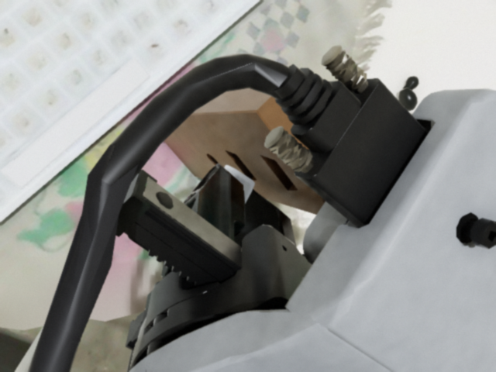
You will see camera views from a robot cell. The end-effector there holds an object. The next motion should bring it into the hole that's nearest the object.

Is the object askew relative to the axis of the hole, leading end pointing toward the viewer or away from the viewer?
Away

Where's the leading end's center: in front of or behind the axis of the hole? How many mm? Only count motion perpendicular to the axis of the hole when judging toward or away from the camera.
In front, 10 mm

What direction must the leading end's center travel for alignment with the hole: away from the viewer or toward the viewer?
Away

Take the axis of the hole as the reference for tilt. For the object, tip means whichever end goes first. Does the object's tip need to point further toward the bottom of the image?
Yes

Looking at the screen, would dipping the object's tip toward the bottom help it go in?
Yes

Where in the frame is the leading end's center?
(242, 172)

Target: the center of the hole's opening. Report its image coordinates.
(242, 166)

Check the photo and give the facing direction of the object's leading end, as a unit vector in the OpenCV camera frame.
[0.41, -0.87, 0.26]

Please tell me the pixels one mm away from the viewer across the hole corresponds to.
0.6

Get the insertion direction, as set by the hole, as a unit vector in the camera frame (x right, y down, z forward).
[0.68, -0.69, 0.24]

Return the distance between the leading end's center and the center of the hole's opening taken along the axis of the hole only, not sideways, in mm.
4 mm

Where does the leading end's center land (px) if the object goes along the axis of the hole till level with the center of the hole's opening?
(249, 166)

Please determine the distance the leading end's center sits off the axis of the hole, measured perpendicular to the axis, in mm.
10 mm
